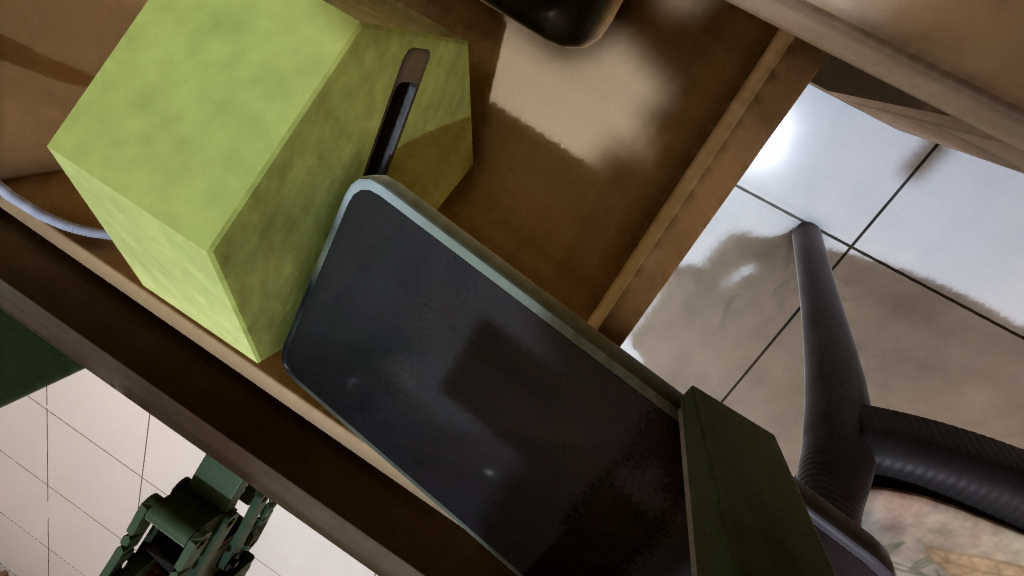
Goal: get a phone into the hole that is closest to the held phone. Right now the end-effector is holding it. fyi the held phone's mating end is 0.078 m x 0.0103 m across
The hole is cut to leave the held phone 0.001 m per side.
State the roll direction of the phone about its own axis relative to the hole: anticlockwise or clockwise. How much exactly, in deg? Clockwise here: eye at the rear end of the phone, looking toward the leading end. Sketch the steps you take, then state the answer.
Across its leading end, its midline runs from (286, 349) to (360, 175)
Matched to the hole, that would run from (289, 348) to (358, 175)
So it's rolled about 2° clockwise
Answer: 2° clockwise
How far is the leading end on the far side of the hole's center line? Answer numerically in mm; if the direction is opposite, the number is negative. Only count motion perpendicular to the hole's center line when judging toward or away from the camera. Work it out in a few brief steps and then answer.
Leading end at (320, 270), hole at (366, 200)
Gap along the axis ≈ 2.2 mm
Pushed straight in, it lands at (314, 266)
Its miss has a component of 5.6 px nearer to the camera
Scale that way ≈ 1.36 px/mm
Offset = 5.6 / 1.36 = 4.1 mm
Answer: -4.1
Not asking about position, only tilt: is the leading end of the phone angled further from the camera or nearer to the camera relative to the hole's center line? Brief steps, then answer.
If it were straight, the phone would be seen about 66° from end-on
It's seen about 64° from end-on
Its rear end leans 66 - 64 = 2° nearer to the camera, so its leading end points further from the camera
Answer: Further
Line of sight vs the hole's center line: 66°
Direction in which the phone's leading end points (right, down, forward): [-0.79, -0.59, 0.17]
